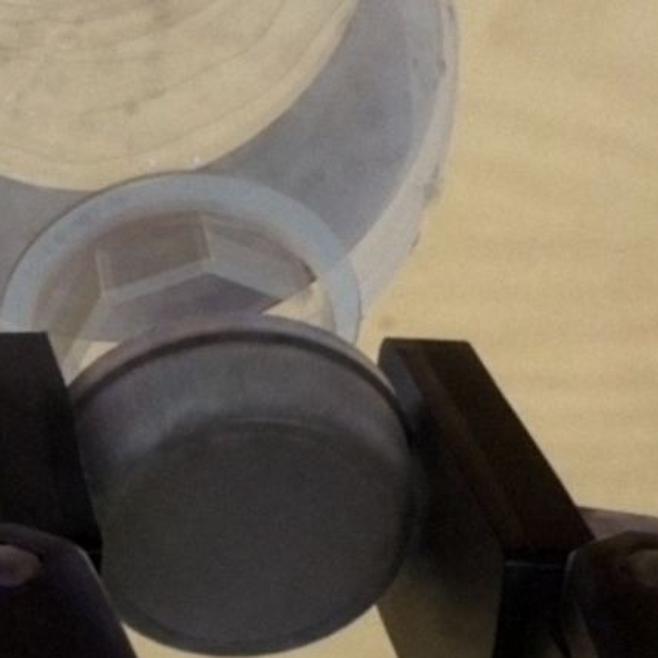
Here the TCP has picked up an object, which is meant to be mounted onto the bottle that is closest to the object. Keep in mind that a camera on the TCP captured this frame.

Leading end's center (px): [220, 456]
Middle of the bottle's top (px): [198, 382]
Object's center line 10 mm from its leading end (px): [239, 531]
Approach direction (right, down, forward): [-0.01, -0.54, 0.84]
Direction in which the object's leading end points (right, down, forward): [-0.01, -0.52, 0.85]
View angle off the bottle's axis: 35.6 degrees
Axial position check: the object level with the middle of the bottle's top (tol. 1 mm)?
No
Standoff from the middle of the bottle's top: 7.5 mm
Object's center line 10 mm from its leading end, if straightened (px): [238, 534]
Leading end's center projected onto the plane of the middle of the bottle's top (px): [207, 402]
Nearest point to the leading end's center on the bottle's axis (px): [210, 435]
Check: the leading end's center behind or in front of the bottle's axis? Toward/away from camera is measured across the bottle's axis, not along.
Behind
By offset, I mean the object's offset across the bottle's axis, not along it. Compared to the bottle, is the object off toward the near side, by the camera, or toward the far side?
Toward the far side, 2.2 mm.
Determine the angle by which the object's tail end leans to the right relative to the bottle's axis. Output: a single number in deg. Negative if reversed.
0.7
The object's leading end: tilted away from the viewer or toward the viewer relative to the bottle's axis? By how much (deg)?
1.5 degrees away
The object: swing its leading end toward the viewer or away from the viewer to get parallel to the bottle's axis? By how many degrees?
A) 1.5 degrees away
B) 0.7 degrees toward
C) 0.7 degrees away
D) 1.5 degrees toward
D
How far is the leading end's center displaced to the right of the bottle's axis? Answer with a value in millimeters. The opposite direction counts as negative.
0.4
